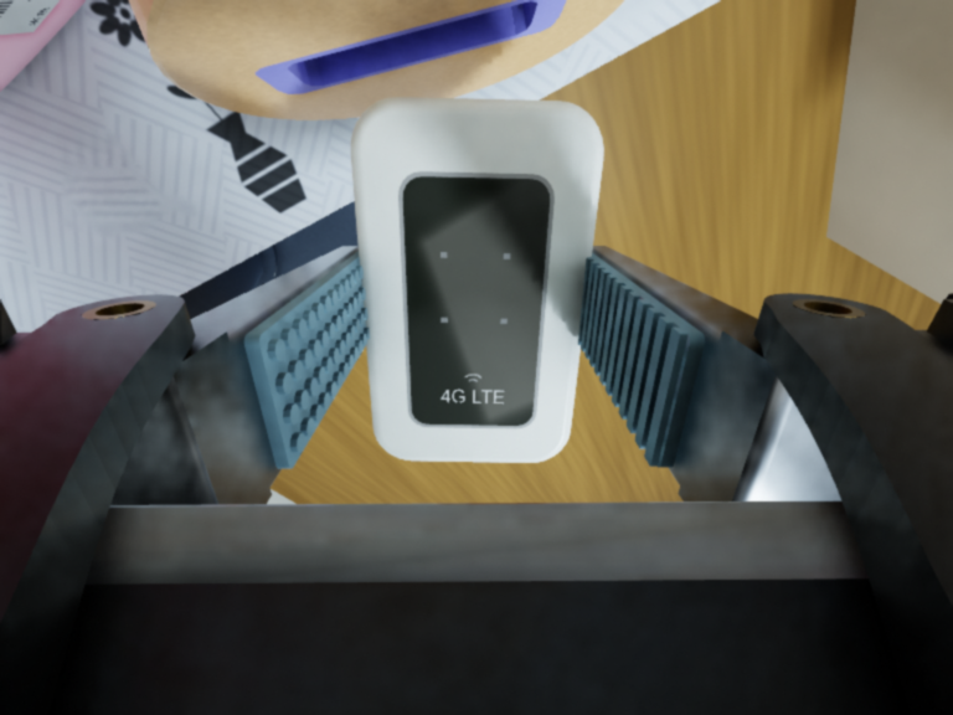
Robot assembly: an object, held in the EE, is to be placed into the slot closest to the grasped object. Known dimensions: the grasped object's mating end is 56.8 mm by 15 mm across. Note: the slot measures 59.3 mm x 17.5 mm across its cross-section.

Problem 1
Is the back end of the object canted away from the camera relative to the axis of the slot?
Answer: Yes

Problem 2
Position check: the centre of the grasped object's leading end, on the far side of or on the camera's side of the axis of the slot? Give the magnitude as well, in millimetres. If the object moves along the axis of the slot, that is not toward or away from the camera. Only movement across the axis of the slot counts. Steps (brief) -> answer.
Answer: Leading end at (478, 103), slot at (414, 48)
Gap along the axis ≈ 17.5 mm
Pushed straight in, it lands at (460, 10)
Its miss has a component of 24.5 px towards the camera
Scale that way ≈ 1.88 px/mm
Offset = 24.5 / 1.88 = 13.0 mm
Answer: Camera's side, 13.0 mm

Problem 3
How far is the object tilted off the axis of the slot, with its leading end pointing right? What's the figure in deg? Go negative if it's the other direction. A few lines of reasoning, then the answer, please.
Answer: Leading end at (478, 103)
50 mm back along its center line: (474, 317)
If it were straight, that would be at (519, 314)
The difference has a component of 45.1 px left
At about 3.75 px/mm, that's 45.1 / 3.75 = 12.0 mm
Its back end leans asin(12.0 / 50) = 14° that way, so its leading end points right
Answer: +14

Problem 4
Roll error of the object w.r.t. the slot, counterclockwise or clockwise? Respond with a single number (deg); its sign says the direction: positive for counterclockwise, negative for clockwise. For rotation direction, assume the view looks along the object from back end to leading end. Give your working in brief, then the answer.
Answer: Across its leading end, its midline runs from (377, 100) to (578, 105)
Matched to the slot, that would run from (377, 100) to (577, 106)
So it's rolled about 2° counterclockwise
Answer: +2

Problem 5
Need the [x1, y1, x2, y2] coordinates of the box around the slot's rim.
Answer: [292, 1, 535, 85]

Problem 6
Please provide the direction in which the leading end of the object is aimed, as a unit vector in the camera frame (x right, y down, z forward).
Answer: [0.02, -0.93, -0.36]

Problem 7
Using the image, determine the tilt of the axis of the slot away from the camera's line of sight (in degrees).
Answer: 71°

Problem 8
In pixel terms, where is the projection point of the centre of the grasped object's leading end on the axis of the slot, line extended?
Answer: (432, 127)
